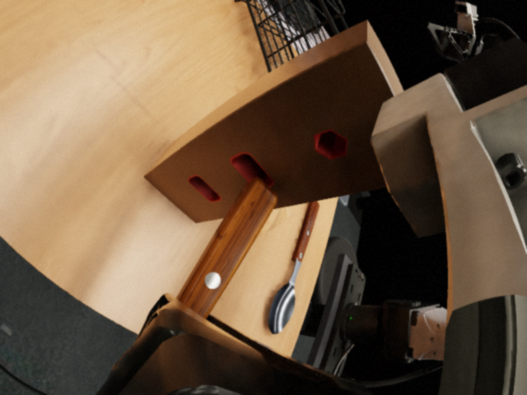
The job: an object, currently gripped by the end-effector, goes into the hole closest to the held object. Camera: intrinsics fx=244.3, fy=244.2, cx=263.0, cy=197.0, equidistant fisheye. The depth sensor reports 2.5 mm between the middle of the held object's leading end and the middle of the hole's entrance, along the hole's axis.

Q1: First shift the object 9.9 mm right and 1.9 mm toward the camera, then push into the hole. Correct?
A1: No. That move goes the wrong way. Tilt the object's rear end 4 deg right and 5 deg toward the camera, pivoting on its leading end. Roll it 10 deg clockwise, as seen from its rear end. Shift the object 9.9 mm left and 1.9 mm toward the camera. Then push it straight in.
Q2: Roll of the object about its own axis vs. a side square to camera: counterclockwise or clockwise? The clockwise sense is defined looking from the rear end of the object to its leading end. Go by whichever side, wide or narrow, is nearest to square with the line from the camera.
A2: Clockwise
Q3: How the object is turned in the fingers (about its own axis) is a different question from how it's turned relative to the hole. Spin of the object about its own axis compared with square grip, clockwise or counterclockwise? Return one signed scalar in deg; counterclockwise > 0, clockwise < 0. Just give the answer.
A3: -1
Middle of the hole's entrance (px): [252, 171]
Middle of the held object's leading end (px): [266, 186]
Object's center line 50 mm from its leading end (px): [215, 269]
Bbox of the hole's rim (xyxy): [229, 151, 275, 189]
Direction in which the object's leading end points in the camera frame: [0.45, -0.75, 0.49]
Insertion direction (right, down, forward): [0.36, -0.75, 0.56]
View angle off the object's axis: 58 deg
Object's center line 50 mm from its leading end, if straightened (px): [224, 271]
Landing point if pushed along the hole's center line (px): [267, 182]
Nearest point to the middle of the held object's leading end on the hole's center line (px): [250, 175]
